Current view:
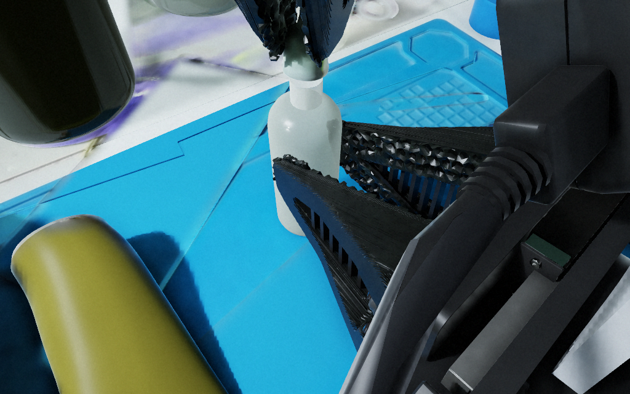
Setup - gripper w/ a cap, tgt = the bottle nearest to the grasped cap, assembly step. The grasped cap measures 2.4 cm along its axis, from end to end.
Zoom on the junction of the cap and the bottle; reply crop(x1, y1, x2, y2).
crop(270, 10, 370, 110)
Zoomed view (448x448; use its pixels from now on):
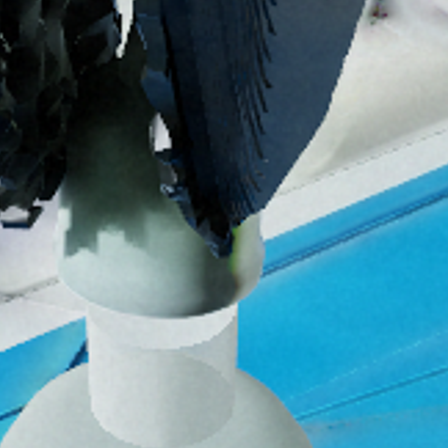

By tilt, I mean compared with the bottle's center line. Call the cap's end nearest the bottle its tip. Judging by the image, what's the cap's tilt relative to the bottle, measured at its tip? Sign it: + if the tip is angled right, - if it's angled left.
-2°

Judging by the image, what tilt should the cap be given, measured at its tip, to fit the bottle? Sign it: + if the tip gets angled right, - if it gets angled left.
2°

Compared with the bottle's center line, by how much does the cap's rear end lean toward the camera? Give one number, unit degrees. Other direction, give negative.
-6

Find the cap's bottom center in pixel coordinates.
[158, 262]

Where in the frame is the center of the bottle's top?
[162, 300]

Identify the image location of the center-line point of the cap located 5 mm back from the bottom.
[160, 196]

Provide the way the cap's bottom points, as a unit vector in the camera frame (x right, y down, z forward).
[-0.04, 0.68, 0.73]

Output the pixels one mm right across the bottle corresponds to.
14.0

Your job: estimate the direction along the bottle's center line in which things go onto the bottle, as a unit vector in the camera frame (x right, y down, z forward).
[0.00, 0.61, 0.80]

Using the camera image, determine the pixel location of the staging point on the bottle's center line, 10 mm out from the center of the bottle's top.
[160, 179]

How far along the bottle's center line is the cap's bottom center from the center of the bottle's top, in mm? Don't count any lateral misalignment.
3.2 mm

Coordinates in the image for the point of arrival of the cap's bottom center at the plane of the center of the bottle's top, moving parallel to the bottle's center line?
[159, 299]
